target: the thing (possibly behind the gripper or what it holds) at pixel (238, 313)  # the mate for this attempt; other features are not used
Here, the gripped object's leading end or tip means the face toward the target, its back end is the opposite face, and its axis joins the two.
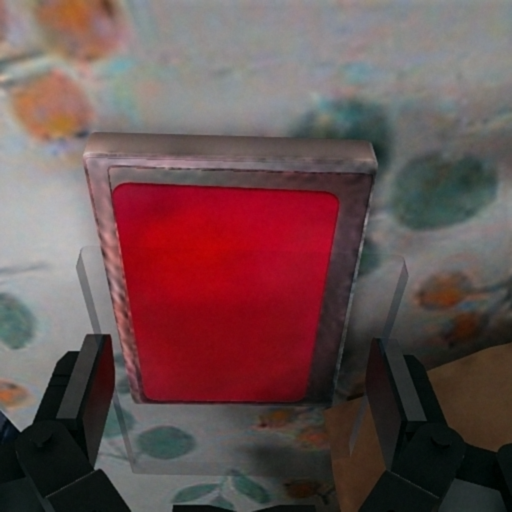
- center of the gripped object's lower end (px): (244, 383)
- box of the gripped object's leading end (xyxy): [78, 245, 420, 464]
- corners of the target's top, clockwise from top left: (99, 167), (386, 175), (327, 407), (140, 406)
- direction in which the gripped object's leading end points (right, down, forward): [-0.01, -0.73, 0.68]
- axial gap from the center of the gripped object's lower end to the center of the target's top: 22 mm
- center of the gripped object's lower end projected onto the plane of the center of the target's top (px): (243, 329)
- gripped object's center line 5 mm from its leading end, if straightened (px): (244, 396)

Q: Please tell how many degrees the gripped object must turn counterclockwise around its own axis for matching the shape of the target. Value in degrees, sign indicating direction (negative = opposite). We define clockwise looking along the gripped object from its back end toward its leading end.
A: 0

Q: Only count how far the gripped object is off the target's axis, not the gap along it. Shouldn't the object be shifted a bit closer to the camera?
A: Yes

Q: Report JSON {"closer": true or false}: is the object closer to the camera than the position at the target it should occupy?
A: {"closer": false}

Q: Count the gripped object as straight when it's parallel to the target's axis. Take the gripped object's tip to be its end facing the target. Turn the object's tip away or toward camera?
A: away

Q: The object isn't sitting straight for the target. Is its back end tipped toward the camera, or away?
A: Away

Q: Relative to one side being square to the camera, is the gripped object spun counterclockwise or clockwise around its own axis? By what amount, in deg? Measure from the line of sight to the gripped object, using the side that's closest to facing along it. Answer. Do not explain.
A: clockwise, 2°

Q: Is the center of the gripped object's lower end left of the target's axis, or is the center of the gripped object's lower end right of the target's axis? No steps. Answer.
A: right

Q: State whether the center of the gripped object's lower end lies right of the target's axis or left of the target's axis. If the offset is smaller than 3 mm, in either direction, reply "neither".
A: neither
